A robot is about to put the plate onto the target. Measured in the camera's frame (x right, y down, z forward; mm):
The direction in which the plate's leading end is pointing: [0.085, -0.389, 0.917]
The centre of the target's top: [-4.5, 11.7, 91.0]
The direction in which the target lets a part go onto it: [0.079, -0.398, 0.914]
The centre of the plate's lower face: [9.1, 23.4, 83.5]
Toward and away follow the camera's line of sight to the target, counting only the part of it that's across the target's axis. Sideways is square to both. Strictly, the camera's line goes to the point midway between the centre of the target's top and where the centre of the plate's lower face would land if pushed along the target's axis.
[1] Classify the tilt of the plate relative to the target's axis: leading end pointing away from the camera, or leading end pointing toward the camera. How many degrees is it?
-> away, 1 degree
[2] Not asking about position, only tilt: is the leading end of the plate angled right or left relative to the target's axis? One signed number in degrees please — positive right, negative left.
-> 0
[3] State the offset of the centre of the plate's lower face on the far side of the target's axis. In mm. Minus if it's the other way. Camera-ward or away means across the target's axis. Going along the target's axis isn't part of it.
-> +6.7
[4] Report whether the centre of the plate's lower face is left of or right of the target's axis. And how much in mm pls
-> right, 15.0 mm
